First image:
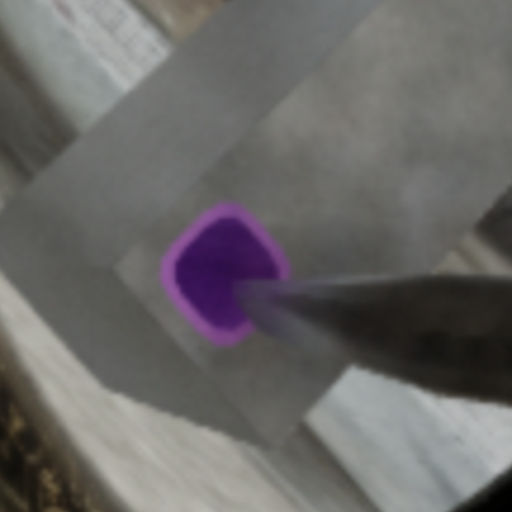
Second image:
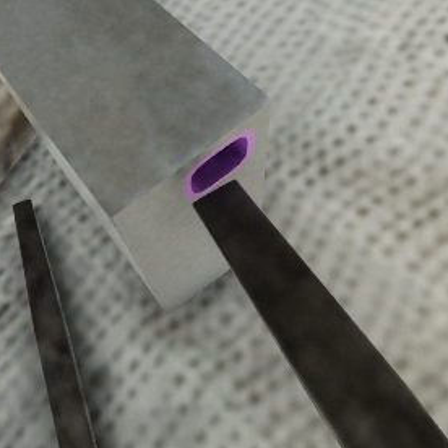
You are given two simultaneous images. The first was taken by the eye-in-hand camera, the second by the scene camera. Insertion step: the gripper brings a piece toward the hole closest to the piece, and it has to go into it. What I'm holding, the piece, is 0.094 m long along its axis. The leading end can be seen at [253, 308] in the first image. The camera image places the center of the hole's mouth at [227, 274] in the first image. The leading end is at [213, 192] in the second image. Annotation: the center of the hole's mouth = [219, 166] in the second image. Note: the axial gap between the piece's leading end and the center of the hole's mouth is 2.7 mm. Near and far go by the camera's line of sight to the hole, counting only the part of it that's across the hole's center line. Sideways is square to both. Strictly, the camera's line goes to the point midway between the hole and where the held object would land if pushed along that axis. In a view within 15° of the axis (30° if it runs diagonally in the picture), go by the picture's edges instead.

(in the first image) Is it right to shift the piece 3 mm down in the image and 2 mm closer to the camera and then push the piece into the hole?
No. That move goes the wrong way. Swing the piece's rear end 9° closer to the camera, pivoting on its leading end. Move the piece 3 mm up in the image and 2 mm closer to the camera. Then guide it straight in.
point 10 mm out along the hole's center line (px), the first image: [275, 282]
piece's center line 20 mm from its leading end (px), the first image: [394, 327]
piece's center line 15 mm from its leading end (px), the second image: [290, 300]
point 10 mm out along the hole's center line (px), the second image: [275, 223]
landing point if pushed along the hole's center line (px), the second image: [199, 177]
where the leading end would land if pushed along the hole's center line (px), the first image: [240, 305]

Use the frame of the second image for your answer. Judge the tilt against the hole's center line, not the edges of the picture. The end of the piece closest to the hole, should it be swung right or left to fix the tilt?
It should be swung left.

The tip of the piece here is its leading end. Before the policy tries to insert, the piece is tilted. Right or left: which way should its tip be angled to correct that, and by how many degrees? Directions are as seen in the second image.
Left, 8 degrees
